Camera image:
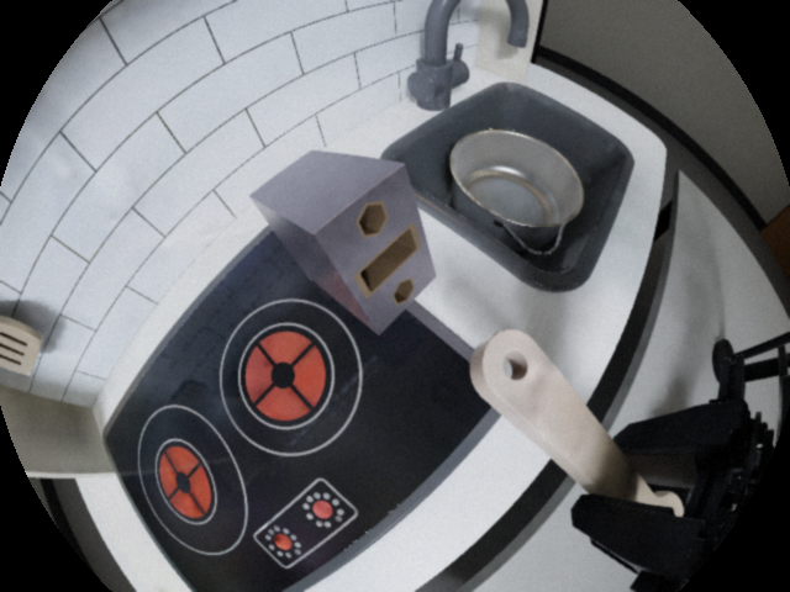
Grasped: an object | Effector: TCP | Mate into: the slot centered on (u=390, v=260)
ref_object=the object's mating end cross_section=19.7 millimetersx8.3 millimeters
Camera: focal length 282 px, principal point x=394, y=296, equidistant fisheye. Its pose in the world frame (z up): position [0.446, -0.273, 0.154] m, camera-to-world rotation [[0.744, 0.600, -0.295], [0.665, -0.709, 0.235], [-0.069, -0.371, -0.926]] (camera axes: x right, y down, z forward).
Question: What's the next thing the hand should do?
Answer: Tilt the object's rear end 13.6° up in the image and 23.9° towards the camera, pivoting on its leading end. Twist it 9.2° counterclockwise, as seen from its rear end. Shift the object 6.3 mm up in the image and 10.1 mm towards the camera. Then slide it straight in.

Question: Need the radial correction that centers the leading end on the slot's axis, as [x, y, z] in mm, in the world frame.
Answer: [-3.8, 2.3, 11.0]

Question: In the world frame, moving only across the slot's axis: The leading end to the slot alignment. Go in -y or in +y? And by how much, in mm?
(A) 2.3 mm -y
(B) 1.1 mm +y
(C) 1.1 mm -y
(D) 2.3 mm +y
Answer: D

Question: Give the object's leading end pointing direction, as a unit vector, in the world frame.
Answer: [-0.99, 0.08, 0.14]

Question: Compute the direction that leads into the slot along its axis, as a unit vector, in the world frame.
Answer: [-0.95, 0.00, -0.33]

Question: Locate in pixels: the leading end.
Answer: x=483, y=342

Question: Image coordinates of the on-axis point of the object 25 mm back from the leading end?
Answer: x=542, y=404

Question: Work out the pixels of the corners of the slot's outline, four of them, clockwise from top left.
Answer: x=359, y=273, x=410, y=227, x=416, y=248, x=370, y=292

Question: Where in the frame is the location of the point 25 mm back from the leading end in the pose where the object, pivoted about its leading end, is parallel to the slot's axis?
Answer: x=563, y=393

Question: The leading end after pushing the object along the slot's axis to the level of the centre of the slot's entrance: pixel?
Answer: x=397, y=288
